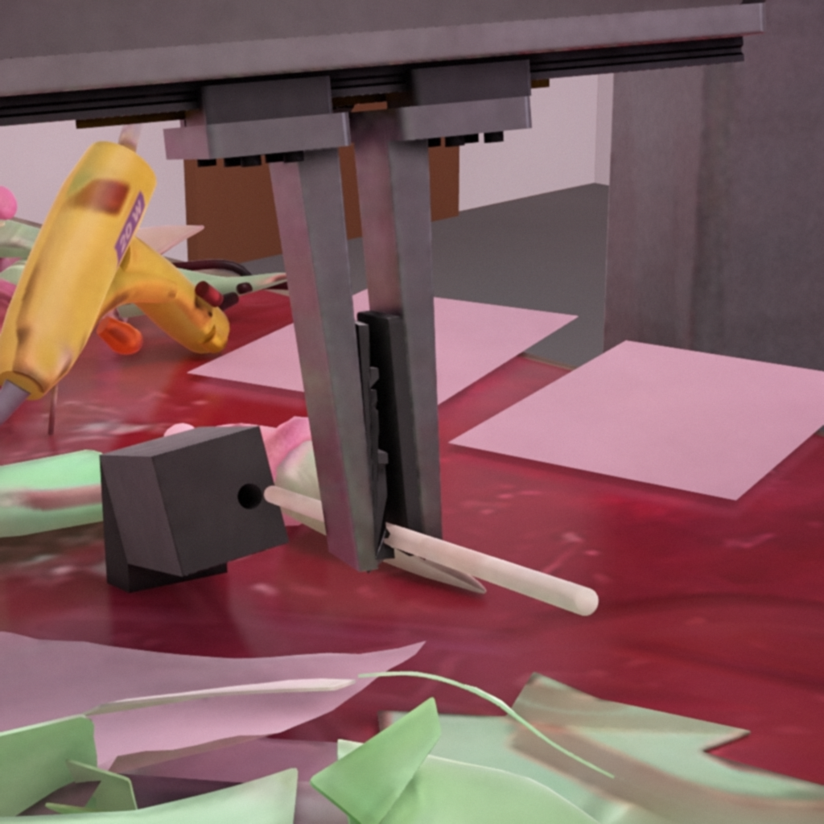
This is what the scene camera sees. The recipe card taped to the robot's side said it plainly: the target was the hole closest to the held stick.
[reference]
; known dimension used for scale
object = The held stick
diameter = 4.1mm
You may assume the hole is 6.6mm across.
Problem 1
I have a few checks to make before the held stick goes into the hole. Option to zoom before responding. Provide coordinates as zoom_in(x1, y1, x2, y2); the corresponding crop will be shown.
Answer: zoom_in(170, 440, 300, 570)
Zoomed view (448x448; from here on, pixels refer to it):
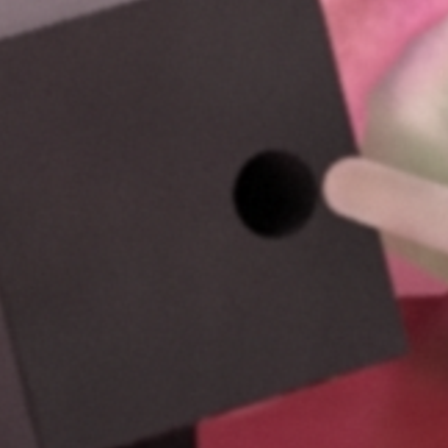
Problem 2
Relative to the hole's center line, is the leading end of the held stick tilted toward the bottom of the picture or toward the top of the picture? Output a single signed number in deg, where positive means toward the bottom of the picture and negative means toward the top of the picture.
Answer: -4
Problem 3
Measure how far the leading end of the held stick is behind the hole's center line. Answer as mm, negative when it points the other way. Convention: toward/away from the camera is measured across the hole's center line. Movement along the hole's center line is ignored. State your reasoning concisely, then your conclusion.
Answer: Leading end at (350, 186), hole at (275, 194)
Gap along the axis ≈ 20.2 mm
Pushed straight in, it lands at (255, 178)
Its miss has a component of 21.0 px toward the viewer
Scale that way ≈ 12.63 px/mm
Offset = 21.0 / 12.63 = 1.7 mm
Answer: -1.7
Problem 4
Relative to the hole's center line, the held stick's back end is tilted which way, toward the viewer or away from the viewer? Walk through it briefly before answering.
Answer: If it were straight, the held stick would be seen about 21° from end-on
It's seen about 16° from end-on
Its back end leans 21 - 16 = 5° toward the viewer, so its leading end points away from the viewer
Answer: Toward
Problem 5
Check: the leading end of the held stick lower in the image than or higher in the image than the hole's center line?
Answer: Higher
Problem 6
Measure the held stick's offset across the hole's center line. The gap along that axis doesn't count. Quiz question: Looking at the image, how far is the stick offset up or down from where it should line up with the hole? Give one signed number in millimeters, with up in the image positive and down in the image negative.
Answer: +1.0 mm
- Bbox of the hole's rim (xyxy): [233, 149, 316, 238]
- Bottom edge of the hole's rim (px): (271, 239)
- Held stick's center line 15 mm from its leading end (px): (409, 206)
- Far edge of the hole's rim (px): (317, 197)
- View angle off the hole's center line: 20°
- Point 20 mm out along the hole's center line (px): (370, 202)
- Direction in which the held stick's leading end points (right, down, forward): [-0.35, -0.05, 0.94]
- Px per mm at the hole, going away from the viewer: 12.6
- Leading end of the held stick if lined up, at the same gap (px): (371, 202)
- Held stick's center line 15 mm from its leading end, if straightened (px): (427, 192)
